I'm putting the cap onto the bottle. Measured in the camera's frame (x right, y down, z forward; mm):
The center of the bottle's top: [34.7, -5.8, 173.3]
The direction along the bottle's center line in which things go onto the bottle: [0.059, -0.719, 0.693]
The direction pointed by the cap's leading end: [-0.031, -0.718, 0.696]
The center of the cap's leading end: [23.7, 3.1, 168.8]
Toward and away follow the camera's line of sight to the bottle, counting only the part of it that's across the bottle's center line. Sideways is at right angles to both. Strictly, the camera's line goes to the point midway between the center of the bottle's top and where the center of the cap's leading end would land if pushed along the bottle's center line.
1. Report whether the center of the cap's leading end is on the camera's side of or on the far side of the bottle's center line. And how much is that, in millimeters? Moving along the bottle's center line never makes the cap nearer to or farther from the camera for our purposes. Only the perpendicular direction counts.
1.0 mm to the far side

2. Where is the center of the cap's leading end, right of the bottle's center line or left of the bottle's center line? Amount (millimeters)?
10.9 mm left

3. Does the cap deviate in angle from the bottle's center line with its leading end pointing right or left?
left
